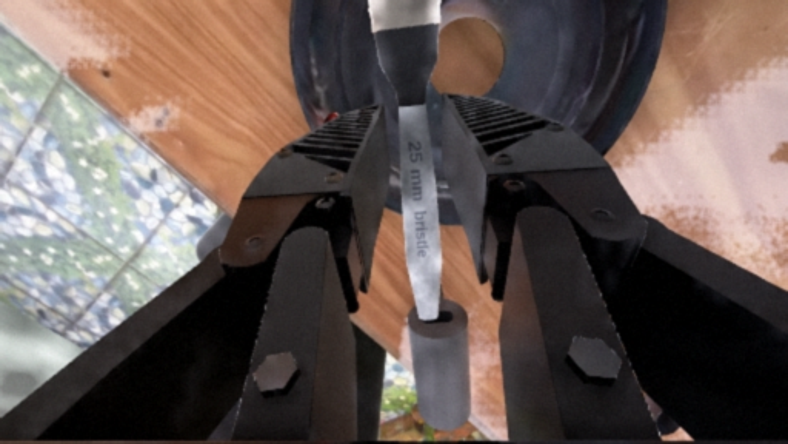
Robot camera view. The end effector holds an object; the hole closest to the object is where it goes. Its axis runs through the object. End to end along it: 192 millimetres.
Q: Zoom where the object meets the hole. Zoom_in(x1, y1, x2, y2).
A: zoom_in(330, 190, 520, 380)
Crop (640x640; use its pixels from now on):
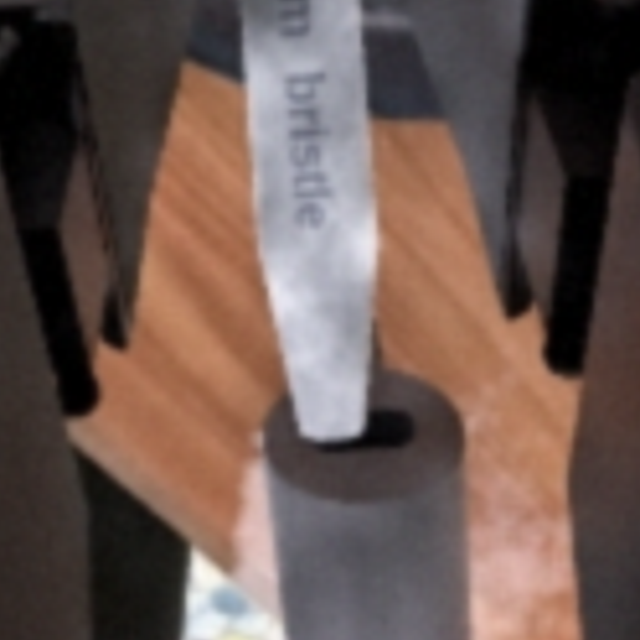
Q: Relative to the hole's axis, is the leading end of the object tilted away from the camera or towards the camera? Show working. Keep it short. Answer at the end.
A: If it were straight, the object would be seen about 50° from end-on
It's seen about 48° from end-on
Its tail end leans 50 - 48 = 2° towards the camera, so its leading end points away from the camera
Final answer: Away
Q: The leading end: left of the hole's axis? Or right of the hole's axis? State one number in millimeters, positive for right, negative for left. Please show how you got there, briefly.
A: Leading end at [331, 424], hole at [361, 429]
Gap along the axis ≈ 7.3 mm
Pushed straight in, it lands at [335, 465]
Its miss has a component of 28.9 px left
Scale that way ≈ 6.87 px/mm
Offset = 28.9 / 6.87 = 4.2 mm
Final answer: -4.2
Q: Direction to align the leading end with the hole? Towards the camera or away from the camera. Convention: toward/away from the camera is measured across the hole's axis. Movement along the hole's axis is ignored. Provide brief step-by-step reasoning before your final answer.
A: Leading end at [331, 424], hole at [361, 429]
Gap along the axis ≈ 7.3 mm
Pushed straight in, it lands at [335, 465]
Its miss has a component of 34.1 px towards the camera
Scale that way ≈ 4.76 px/mm
Offset = 34.1 / 4.76 = 7.2 mm
Final answer: Away
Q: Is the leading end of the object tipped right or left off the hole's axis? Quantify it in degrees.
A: Left, 1°
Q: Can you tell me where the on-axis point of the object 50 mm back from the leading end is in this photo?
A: [306, 100]
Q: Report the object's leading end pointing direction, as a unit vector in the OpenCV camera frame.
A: [0.11, 0.90, 0.43]
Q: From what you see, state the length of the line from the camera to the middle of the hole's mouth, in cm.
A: 16.9 cm
